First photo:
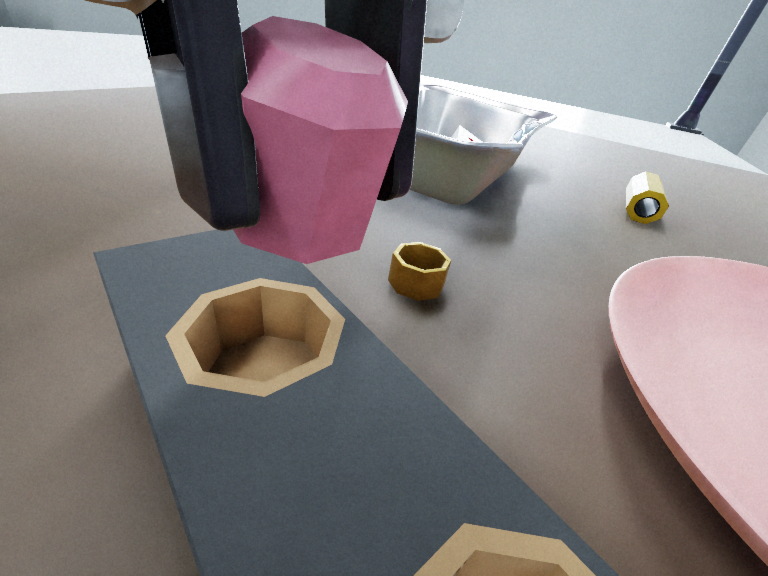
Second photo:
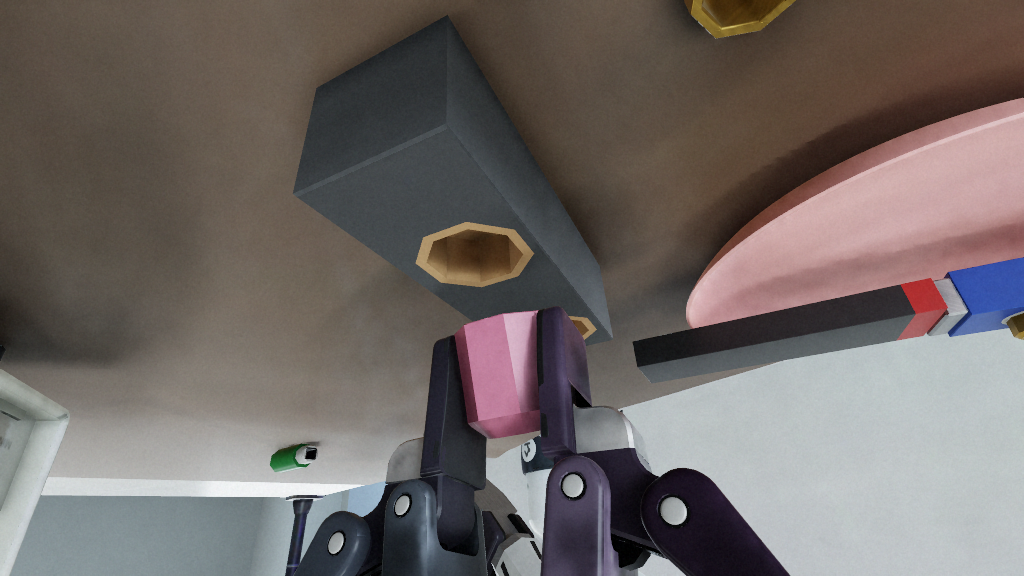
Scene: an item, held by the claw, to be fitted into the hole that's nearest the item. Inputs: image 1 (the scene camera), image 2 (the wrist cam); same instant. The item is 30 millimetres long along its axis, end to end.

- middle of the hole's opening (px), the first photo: (261, 326)
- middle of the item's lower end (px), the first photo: (298, 211)
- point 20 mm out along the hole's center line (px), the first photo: (255, 251)
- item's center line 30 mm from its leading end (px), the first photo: (324, 44)
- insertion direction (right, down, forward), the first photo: [-0.14, 0.80, 0.58]
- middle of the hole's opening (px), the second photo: (474, 258)
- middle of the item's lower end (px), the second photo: (505, 324)
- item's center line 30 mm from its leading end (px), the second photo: (524, 432)
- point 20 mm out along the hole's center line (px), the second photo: (476, 313)
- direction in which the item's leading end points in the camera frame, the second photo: [-0.18, -0.95, 0.28]
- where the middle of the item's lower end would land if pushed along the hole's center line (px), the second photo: (500, 248)
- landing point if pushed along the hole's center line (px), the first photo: (299, 311)
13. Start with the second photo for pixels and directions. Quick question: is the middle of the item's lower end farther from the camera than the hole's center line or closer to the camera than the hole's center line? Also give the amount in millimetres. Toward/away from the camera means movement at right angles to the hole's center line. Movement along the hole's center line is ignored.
closer, 5 mm
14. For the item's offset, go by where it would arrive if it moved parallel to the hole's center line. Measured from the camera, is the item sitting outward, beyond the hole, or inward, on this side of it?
Inward
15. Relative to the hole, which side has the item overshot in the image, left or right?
Right
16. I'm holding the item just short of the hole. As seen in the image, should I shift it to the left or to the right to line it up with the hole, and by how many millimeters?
To the left, 8 mm
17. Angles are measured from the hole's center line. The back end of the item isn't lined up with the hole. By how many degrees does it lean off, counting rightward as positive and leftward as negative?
+7°
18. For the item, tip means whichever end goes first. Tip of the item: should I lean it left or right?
Right.
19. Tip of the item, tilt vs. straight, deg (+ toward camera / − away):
13°
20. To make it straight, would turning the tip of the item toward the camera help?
No
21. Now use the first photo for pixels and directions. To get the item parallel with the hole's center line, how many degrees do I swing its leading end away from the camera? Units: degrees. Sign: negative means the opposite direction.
-13
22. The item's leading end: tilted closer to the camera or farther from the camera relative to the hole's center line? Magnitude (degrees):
farther, 13°
